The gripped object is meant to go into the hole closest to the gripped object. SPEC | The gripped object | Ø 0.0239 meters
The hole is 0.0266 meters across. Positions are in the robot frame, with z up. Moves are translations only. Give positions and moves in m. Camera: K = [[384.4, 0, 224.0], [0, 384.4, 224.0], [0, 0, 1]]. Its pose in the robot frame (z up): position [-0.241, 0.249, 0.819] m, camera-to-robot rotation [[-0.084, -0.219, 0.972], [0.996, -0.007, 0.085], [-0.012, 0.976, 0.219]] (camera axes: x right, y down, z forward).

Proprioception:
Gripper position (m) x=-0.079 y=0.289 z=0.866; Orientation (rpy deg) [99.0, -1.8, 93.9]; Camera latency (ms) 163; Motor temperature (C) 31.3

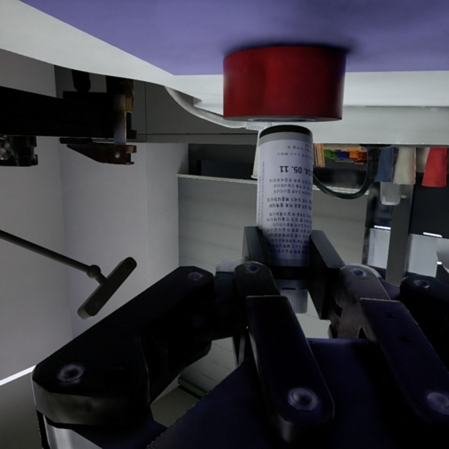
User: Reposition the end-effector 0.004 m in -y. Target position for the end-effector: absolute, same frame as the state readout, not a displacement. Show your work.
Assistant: Now at x=-0.079 y=0.289 z=0.866
Move by x=0.000 y=-0.004 z=0.000
x: -0.079 + 0.000 = -0.079
y: 0.289 - 0.004 = 0.285
z: 0.866 + 0.000 = 0.866
So: x=-0.079 y=0.285 z=0.866
